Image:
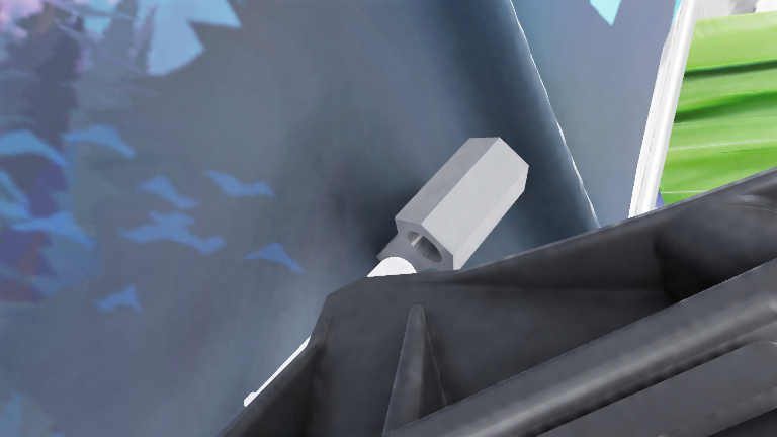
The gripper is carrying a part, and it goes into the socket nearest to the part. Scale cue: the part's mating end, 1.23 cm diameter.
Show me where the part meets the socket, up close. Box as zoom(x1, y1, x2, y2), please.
zoom(350, 190, 460, 300)
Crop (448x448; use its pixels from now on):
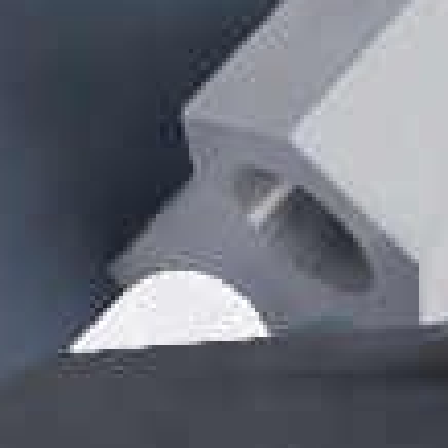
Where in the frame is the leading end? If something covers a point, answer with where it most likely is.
(230, 309)
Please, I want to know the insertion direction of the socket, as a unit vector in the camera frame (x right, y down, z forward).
[0.65, -0.68, 0.35]
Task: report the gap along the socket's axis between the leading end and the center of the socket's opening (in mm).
8 mm
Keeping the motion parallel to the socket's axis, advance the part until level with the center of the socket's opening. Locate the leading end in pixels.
(304, 226)
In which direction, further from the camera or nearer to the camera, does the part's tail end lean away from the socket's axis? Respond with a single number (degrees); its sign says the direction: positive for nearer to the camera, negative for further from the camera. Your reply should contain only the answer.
15
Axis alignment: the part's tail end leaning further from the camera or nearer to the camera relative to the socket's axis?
Nearer
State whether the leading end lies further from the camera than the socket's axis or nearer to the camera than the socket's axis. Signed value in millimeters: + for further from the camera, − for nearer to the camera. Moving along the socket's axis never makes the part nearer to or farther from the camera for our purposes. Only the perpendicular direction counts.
-1
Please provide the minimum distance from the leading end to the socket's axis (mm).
1 mm
